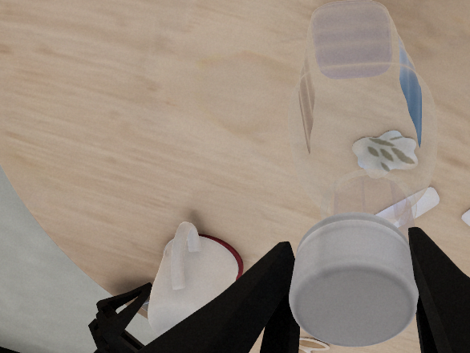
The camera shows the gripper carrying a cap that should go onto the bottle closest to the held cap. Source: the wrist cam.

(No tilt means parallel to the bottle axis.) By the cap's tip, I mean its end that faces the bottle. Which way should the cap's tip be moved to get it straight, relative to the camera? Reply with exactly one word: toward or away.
toward

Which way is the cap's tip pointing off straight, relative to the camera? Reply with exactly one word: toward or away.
away

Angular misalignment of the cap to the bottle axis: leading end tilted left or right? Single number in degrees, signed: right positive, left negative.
0.4

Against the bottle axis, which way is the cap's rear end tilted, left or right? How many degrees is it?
0.4° left

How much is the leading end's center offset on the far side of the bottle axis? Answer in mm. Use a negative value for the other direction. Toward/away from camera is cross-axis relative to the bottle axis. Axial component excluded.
-4.2
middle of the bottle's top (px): [372, 245]
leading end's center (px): [354, 254]
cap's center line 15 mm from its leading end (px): [354, 292]
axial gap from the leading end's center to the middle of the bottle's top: 7.6 mm
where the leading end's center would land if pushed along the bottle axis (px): [353, 235]
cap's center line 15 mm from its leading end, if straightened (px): [354, 297]
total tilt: 6.9°
